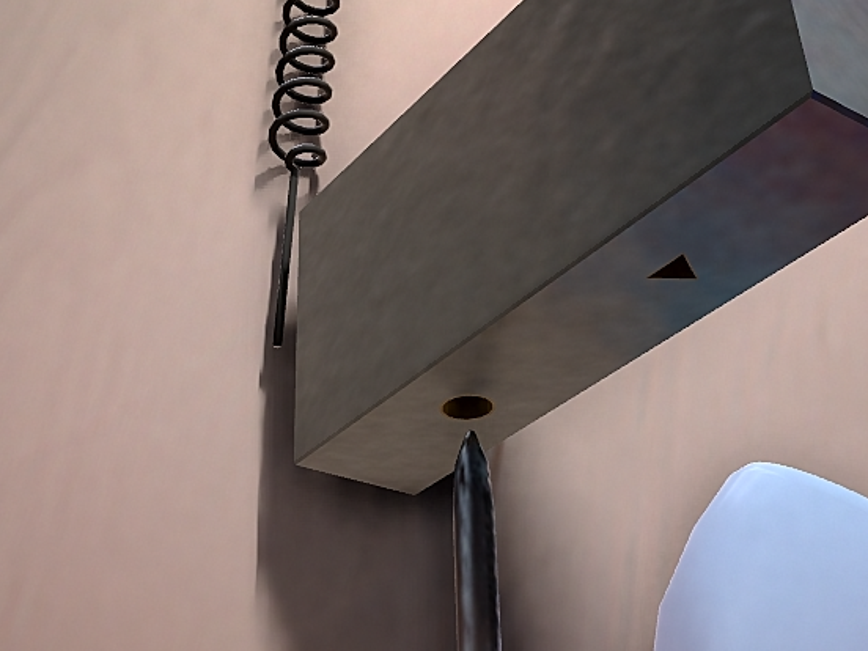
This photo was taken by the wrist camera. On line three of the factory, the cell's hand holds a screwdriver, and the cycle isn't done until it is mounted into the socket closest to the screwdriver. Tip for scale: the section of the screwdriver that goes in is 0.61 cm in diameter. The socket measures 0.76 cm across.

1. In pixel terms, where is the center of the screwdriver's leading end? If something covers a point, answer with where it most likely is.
[470, 431]
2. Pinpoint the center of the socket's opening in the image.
[467, 407]
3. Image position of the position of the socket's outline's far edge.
[468, 419]
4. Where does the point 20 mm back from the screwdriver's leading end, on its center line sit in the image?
[475, 550]
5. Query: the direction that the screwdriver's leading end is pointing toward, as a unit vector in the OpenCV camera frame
[-0.02, -0.75, 0.66]
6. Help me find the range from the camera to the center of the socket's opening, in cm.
20.6 cm
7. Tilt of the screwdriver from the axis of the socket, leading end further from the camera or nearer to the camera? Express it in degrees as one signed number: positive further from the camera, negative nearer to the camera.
8
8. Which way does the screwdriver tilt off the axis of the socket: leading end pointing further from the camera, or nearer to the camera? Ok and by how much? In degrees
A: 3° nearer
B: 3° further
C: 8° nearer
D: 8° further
D
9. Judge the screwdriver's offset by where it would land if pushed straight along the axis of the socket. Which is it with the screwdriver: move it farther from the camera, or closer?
Move it closer to the camera, 3.3 mm.
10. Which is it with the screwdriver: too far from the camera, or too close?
Too far from the camera, 3.3 mm.
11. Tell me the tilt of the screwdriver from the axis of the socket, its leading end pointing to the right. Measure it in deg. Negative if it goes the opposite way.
1
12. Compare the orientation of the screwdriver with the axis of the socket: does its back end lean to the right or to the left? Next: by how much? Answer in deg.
1° left
